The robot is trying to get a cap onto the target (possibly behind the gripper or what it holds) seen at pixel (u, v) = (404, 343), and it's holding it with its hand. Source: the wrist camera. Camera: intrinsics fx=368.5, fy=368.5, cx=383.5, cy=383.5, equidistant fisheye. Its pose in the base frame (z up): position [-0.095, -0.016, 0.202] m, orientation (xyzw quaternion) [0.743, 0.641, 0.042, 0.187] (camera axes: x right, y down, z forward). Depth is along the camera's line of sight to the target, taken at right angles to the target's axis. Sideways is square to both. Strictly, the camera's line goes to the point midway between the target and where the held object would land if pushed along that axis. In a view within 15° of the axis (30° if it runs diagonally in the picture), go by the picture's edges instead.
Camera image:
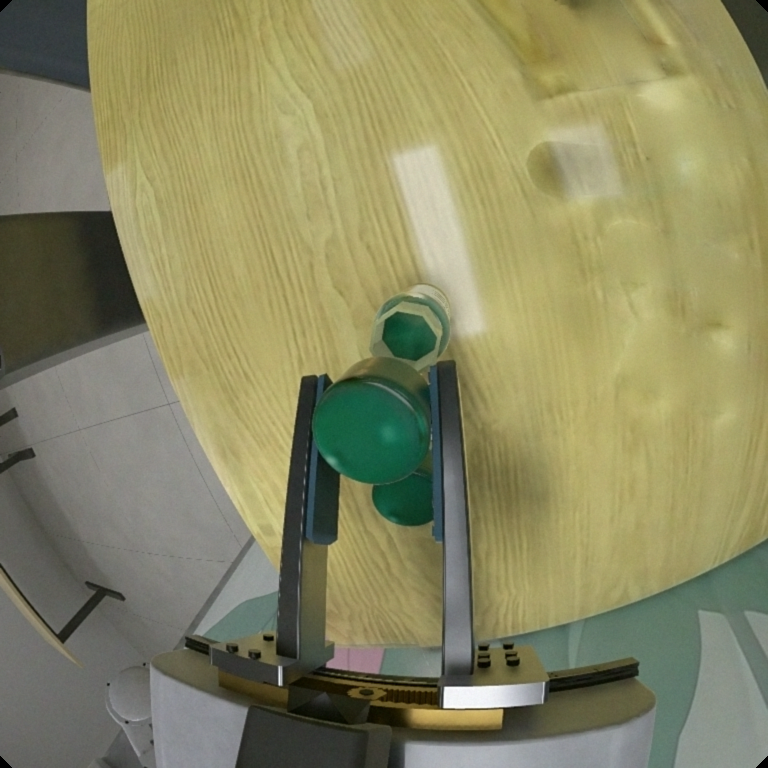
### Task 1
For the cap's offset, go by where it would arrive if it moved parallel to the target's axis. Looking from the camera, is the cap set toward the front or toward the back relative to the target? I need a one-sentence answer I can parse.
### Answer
It is set toward the back.
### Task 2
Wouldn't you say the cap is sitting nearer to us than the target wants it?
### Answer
No
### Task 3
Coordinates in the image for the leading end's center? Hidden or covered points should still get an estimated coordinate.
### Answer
(383,405)
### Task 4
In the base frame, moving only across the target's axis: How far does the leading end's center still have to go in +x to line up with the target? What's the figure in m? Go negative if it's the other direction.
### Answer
-0.0148
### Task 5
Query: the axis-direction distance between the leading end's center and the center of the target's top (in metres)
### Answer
0.0252
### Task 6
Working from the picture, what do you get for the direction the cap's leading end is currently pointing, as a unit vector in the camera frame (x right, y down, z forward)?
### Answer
[0.18, -0.33, 0.93]
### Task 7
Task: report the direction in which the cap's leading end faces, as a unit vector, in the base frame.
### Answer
[0.00, 0.00, -1.00]
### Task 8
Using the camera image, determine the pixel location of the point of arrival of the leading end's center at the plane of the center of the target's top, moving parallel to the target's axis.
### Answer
(394,380)
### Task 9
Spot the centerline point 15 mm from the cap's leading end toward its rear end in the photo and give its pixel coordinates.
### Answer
(374,424)
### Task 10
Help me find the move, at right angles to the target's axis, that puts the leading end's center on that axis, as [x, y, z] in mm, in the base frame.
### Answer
[-14.8, 6.6, 0.0]
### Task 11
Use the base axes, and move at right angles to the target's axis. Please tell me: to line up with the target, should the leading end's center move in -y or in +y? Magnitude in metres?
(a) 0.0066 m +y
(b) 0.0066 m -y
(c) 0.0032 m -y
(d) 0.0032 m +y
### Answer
a
